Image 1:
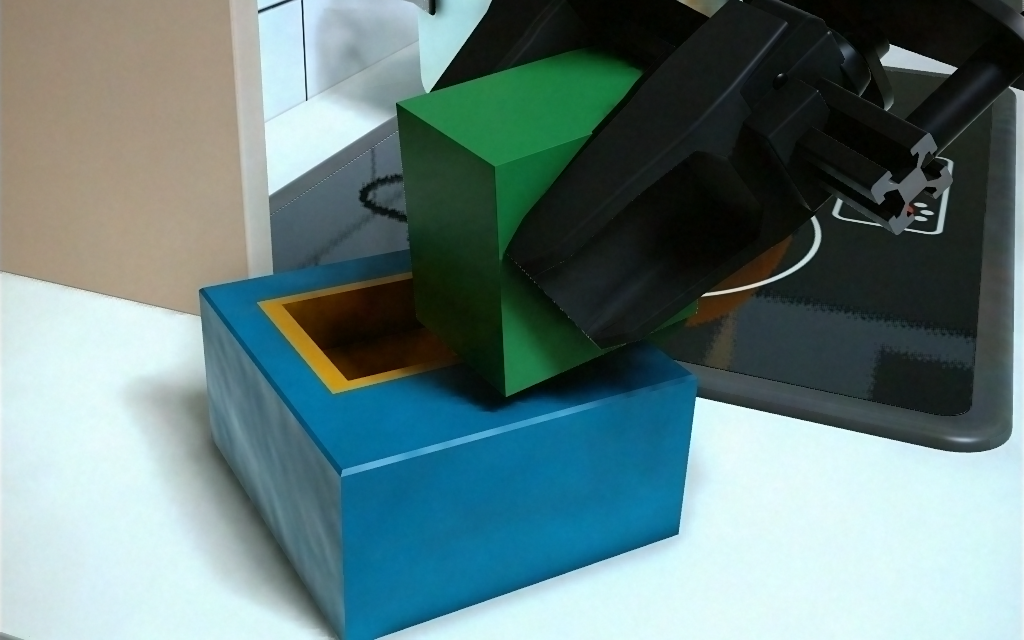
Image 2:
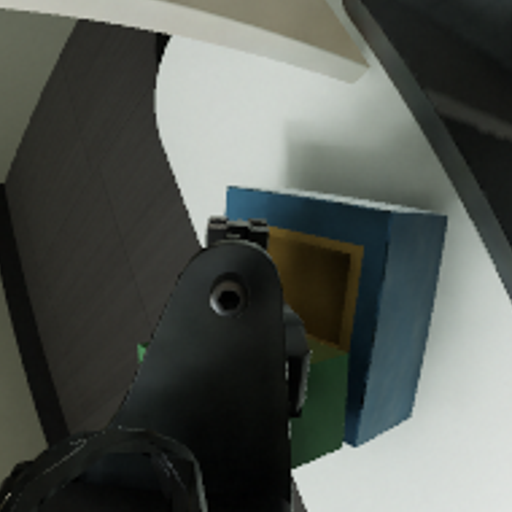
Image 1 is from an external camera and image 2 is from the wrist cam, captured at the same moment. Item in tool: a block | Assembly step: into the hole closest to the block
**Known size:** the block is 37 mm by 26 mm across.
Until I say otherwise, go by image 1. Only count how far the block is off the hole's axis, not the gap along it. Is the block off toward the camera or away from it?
toward

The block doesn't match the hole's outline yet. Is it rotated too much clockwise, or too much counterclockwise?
It's rotated too much counterclockwise.

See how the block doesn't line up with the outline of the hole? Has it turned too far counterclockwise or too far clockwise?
counterclockwise

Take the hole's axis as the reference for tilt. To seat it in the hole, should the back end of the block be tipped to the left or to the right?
right

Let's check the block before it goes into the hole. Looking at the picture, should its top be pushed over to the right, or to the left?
Right

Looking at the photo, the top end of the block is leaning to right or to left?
left

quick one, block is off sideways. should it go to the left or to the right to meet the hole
to the left

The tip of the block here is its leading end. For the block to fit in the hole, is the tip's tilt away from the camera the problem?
Yes
